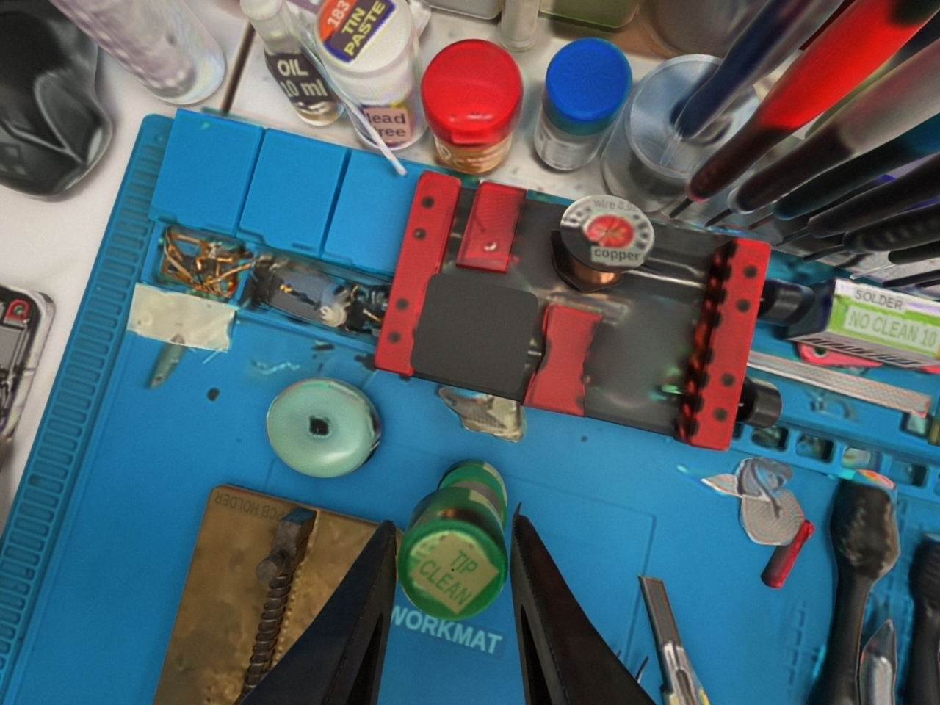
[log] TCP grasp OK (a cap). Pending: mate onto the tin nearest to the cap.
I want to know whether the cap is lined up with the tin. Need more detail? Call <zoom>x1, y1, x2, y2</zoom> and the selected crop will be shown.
<zoom>360, 410, 570, 620</zoom>
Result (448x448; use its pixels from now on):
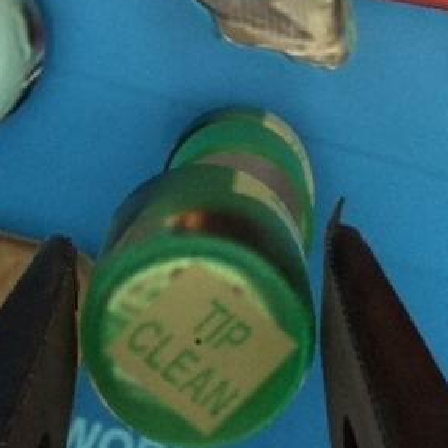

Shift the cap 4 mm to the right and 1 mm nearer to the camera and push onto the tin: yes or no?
No. Swing the cap's rear end 3 degrees to the left and 4 degrees nearer to the camera, pivoting on its leading end. Then make that move, and guide it straight on.
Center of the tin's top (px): [234, 223]
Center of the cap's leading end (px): [201, 265]
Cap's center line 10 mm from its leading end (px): [199, 307]
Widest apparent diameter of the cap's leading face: 205 px
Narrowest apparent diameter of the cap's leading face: 201 px
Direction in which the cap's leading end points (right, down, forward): [-0.02, -0.01, 1.00]
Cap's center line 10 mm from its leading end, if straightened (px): [196, 301]
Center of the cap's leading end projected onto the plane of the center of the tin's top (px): [208, 227]
